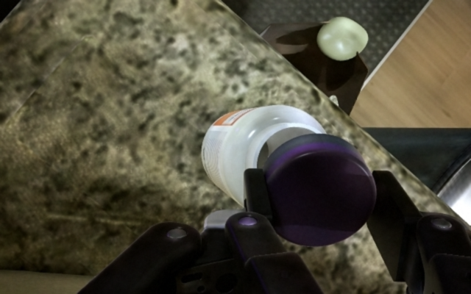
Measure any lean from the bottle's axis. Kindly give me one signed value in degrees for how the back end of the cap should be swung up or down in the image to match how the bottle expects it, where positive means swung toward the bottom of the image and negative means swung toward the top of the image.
-25°

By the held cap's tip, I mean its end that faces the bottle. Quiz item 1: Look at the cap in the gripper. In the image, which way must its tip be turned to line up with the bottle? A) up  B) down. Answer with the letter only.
B

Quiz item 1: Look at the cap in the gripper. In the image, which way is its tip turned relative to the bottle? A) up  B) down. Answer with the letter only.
A

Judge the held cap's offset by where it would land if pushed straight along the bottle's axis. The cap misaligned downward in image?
Yes

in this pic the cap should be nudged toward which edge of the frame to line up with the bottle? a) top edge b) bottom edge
a

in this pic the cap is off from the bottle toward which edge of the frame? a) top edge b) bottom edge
b

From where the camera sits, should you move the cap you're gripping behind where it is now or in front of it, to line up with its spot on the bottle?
In front
